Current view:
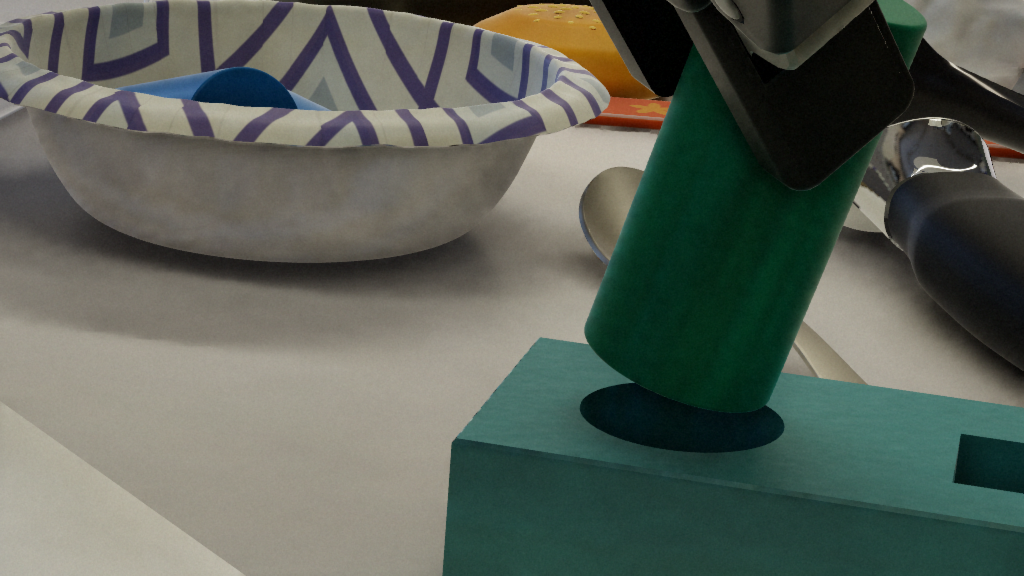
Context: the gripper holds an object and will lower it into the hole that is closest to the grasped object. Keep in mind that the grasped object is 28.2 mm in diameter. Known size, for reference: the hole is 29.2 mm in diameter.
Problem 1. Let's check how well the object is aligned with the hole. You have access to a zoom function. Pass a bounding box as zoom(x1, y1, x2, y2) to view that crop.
zoom(490, 20, 1020, 550)
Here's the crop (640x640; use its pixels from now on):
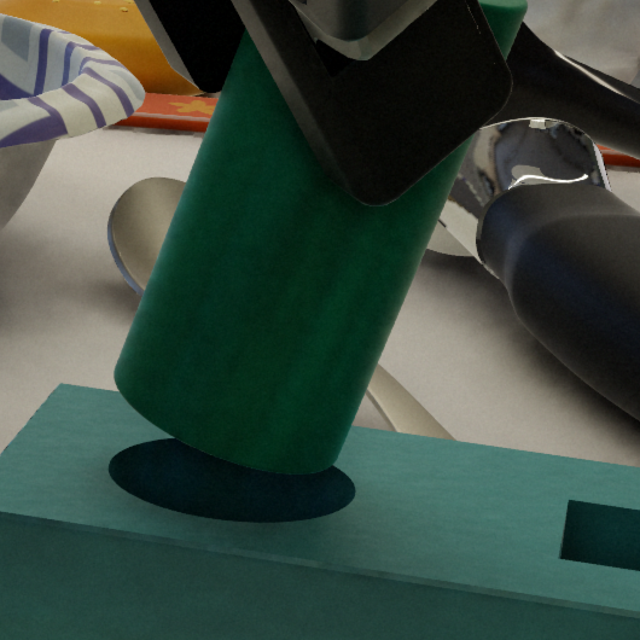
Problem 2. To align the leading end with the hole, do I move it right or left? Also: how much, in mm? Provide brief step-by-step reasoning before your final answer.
Leading end at [224, 415], hole at [231, 477]
Gap along the axis ≈ 6.8 mm
Pushed straight in, it lands at [219, 469]
Its miss has a component of 13.0 px left
Scale that way ≈ 8.48 px/mm
Offset = 13.0 / 8.48 = 1.5 mm
=> Right, 1.5 mm
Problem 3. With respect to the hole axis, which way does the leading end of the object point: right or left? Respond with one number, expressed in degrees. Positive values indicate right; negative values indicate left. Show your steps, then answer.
Leading end at [224, 415]
30 mm back along its center line: [317, 187]
If it were straight, that would be at [249, 168]
The difference has a component of 69.3 px right
At about 8.77 px/mm, that's 69.3 / 8.77 = 7.9 mm
Its top leans asin(7.9 / 30) = 15° that way, so its leading end points left
=> -15
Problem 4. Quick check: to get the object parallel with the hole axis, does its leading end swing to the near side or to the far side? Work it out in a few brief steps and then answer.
If it were straight, the object would be seen about 72° from end-on
It's seen about 70° from end-on
Its top leans 72 - 70 = 2° to the near side, so its leading end points to the far side
=> Near side
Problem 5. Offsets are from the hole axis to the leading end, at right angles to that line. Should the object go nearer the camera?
Yes
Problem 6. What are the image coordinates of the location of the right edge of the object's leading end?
[337, 456]
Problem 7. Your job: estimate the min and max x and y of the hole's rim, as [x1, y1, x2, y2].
[108, 437, 355, 522]
